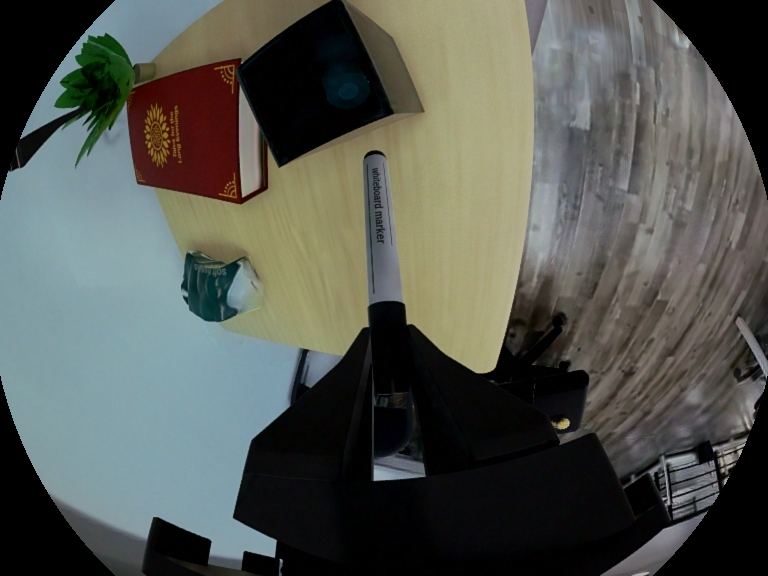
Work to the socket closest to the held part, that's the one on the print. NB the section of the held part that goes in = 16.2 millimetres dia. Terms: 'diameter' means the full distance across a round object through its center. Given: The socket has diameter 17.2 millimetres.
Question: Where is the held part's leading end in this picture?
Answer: [374, 157]

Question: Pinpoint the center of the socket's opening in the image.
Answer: [348, 91]

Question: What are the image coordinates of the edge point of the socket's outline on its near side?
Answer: [345, 83]

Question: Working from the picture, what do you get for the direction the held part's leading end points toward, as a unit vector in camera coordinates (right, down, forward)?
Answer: [-0.07, -0.91, 0.40]

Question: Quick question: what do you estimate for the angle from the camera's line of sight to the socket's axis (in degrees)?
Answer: 29°

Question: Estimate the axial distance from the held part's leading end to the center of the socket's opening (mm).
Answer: 87.2 mm

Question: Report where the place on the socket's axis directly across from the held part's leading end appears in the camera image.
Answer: [373, 150]

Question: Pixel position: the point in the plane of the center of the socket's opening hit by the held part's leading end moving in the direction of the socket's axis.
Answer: [349, 97]

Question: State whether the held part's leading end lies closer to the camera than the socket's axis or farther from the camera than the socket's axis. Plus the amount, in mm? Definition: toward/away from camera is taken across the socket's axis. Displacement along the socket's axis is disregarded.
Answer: farther, 6.4 mm

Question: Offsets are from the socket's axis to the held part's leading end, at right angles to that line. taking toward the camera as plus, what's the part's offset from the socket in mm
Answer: -6.4 mm

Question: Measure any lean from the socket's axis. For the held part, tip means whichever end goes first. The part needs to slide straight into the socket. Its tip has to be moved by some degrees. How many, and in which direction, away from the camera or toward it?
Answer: 7 degrees, toward the camera.

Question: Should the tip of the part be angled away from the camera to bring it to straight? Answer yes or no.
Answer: no

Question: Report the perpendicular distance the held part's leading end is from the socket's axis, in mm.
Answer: 6.5 mm
